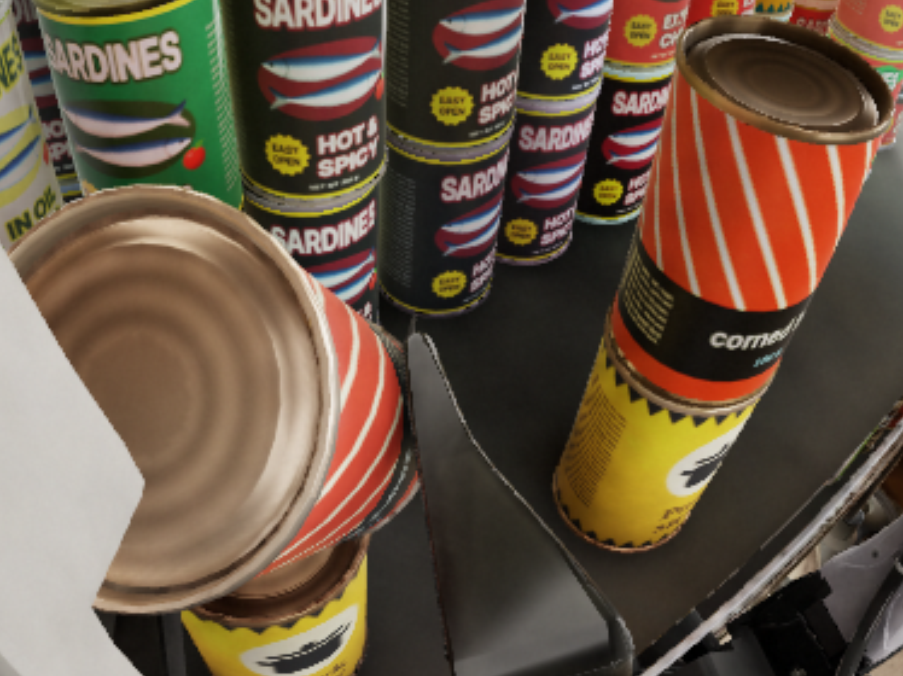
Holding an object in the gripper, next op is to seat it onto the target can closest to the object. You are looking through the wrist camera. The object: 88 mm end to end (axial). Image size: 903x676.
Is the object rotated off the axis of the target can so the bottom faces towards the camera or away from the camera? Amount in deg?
30° away
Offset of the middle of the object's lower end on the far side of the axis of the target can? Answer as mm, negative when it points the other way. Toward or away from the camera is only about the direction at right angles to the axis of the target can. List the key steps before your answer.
Bottom at (315, 427), target can at (253, 518)
Gap along the axis ≈ 19.1 mm
Pushed straight on, it lands at (318, 471)
Its miss has a component of 38.5 px away from the camera
Scale that way ≈ 3.59 px/mm
Offset = 38.5 / 3.59 = 10.7 mm
Final answer: +10.7
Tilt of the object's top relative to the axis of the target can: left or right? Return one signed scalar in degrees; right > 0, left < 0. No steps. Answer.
-18
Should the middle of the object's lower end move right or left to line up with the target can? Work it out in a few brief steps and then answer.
Bottom at (315, 427), target can at (253, 518)
Gap along the axis ≈ 19.1 mm
Pushed straight on, it lands at (318, 471)
Its miss has a component of 71.6 px right
Scale that way ≈ 4.26 px/mm
Offset = 71.6 / 4.26 = 16.8 mm
Final answer: Left
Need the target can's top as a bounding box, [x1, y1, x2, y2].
[140, 425, 370, 624]
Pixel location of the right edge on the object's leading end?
(434, 404)
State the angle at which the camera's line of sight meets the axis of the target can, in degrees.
28
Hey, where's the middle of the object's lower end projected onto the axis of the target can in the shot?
(244, 478)
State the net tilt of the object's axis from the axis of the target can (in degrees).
34
